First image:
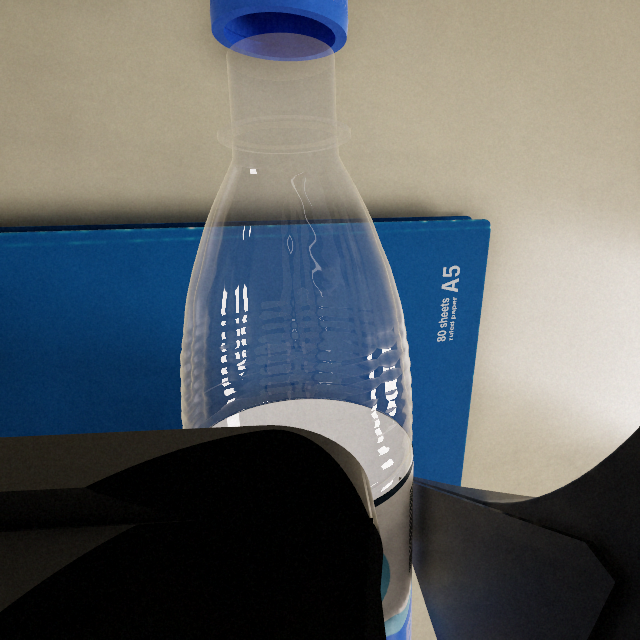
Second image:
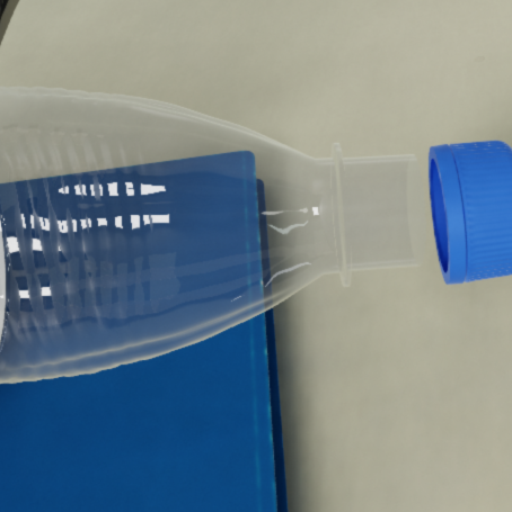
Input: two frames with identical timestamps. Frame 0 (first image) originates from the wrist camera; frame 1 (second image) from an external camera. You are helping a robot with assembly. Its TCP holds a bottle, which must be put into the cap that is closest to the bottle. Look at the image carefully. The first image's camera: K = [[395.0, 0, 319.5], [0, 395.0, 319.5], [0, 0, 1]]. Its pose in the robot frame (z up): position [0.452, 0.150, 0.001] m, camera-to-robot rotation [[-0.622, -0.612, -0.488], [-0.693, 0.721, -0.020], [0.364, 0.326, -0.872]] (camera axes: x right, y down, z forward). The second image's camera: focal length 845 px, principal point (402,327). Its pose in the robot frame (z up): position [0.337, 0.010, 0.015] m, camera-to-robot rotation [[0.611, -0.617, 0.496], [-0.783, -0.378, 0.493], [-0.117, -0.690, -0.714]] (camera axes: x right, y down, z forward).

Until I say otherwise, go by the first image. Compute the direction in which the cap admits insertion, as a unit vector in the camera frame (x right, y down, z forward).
[0.02, -0.96, -0.28]
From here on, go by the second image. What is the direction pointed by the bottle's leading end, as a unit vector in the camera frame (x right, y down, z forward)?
[0.99, -0.09, 0.14]
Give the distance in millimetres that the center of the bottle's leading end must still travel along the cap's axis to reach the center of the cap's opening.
5 mm
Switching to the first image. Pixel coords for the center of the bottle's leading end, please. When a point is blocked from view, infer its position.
(281,59)
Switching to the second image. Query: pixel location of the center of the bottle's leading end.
(415,210)
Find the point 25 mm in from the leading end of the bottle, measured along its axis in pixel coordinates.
(304,218)
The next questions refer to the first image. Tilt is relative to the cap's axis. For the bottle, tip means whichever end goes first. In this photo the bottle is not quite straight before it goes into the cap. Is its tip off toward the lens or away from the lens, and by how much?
Away from the lens, 5°
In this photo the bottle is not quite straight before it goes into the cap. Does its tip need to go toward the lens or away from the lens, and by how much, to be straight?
Toward the lens, 5°
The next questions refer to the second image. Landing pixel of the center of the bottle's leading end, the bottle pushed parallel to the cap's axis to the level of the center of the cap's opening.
(438,207)
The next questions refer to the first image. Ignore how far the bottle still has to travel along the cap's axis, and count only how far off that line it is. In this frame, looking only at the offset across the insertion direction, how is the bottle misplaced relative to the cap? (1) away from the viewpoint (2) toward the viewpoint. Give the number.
2
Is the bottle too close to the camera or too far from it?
Too close
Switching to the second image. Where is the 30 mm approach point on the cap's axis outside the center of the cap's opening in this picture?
(307,232)
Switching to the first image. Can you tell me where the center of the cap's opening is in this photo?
(280,37)
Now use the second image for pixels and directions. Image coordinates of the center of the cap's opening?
(438,216)
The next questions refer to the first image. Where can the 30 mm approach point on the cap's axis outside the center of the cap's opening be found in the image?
(281,173)
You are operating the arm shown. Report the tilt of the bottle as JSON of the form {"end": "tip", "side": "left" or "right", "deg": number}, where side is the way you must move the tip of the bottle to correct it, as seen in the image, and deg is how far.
{"end": "tip", "side": "right", "deg": 3}
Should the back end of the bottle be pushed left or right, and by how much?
Left, 3°
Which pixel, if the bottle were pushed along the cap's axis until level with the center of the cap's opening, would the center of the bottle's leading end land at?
(281,34)
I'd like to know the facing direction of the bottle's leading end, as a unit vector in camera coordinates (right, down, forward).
[-0.04, -0.98, -0.21]
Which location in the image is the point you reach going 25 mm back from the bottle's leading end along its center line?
(287,172)
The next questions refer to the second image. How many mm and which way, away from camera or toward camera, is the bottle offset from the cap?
1 mm toward the camera.
